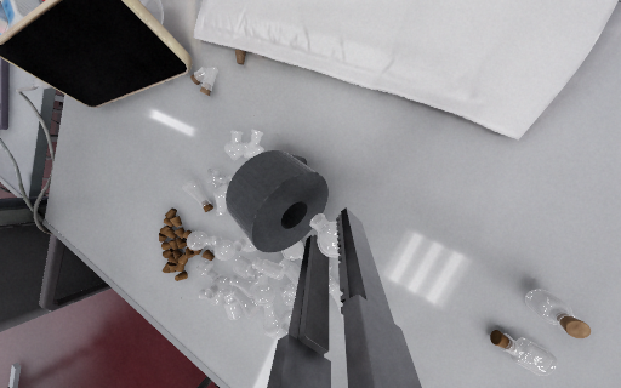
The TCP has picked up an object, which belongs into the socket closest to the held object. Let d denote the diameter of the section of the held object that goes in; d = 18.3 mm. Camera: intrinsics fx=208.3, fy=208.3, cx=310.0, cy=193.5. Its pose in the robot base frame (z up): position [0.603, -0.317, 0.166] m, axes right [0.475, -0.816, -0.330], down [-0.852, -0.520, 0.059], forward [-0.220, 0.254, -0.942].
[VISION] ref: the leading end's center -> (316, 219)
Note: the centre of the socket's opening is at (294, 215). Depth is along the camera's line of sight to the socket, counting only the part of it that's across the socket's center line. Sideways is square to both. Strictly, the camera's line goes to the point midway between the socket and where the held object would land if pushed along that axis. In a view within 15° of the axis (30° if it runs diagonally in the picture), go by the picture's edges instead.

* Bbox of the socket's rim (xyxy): [281, 201, 307, 228]
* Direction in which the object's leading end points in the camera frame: [-0.57, -0.57, 0.59]
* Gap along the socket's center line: 15.0 mm
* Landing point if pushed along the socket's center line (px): (300, 205)

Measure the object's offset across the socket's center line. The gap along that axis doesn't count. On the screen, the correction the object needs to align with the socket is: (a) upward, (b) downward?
(b) downward

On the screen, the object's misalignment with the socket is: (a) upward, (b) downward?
(a) upward

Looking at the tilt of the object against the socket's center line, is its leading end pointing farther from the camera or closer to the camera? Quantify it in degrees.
2° farther

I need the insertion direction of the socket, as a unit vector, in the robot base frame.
[0.00, 0.94, -0.34]

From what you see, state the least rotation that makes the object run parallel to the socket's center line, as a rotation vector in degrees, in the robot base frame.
[4, 2, 5]

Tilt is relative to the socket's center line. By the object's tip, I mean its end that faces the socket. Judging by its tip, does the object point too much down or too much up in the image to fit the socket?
up

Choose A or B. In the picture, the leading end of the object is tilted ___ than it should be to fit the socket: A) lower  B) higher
B

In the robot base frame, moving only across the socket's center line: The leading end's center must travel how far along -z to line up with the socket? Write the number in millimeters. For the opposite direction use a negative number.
0.2
